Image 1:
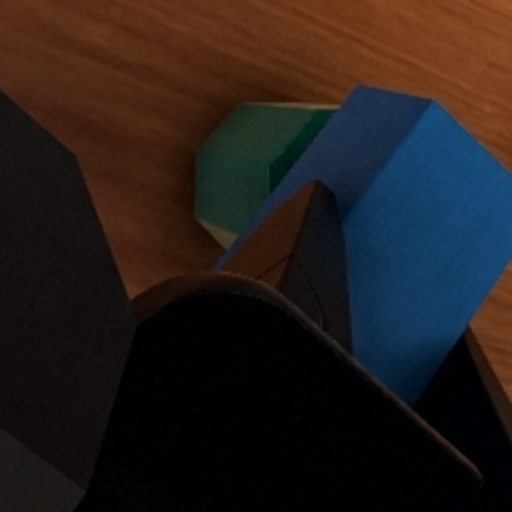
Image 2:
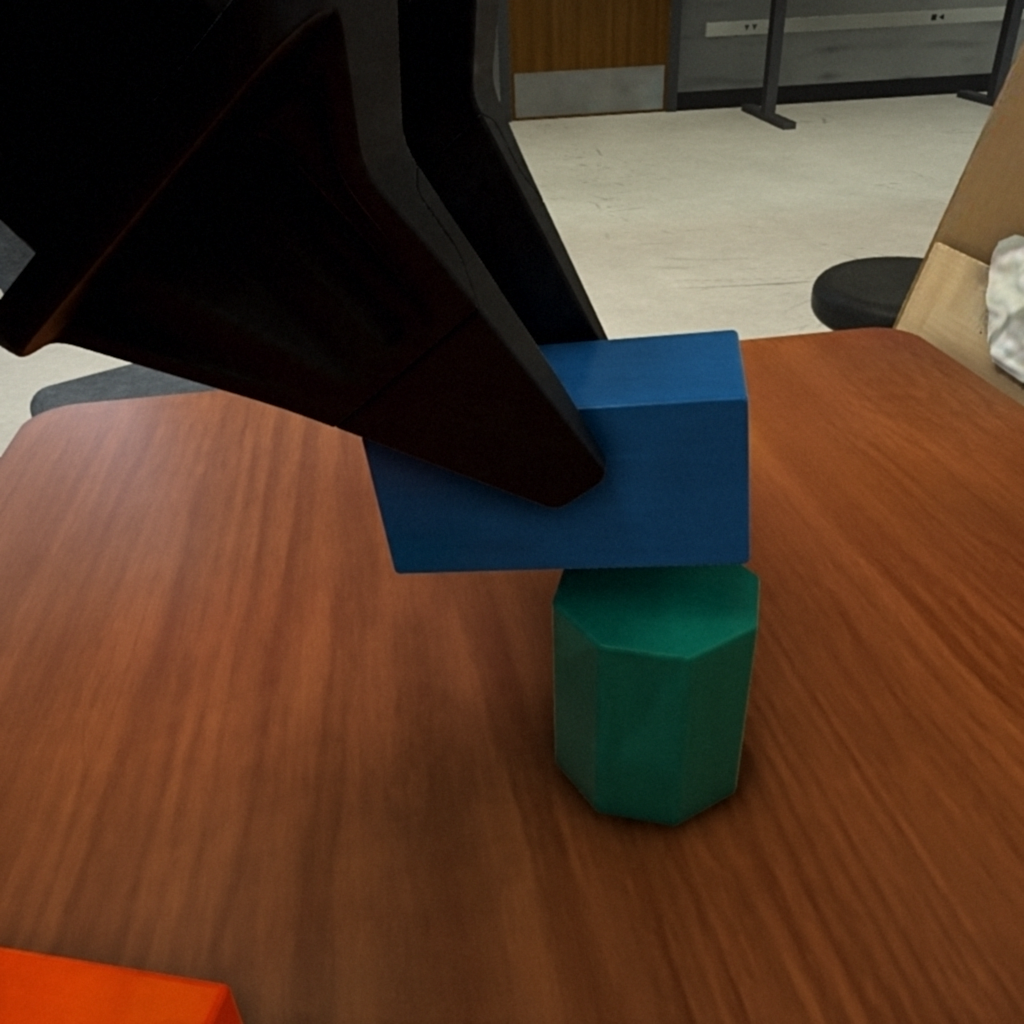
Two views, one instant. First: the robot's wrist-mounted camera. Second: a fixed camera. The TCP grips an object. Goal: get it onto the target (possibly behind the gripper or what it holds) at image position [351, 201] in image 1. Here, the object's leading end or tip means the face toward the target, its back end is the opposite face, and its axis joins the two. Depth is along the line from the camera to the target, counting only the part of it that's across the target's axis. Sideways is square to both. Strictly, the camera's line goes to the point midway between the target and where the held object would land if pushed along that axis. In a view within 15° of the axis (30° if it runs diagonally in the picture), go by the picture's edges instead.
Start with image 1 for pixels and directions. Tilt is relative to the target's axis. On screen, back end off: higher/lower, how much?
Lower, 5°
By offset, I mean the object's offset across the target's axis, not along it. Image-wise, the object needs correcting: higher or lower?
Higher
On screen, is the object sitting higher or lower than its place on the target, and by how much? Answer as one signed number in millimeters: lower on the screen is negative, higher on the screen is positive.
-13 mm
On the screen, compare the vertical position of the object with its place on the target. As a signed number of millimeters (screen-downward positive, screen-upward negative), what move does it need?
-13 mm
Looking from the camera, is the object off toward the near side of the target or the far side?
Near side
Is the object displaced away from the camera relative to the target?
No
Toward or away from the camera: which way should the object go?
Away from the camera
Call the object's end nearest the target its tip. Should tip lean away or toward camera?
toward
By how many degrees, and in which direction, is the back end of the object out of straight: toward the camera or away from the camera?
3°, toward the camera
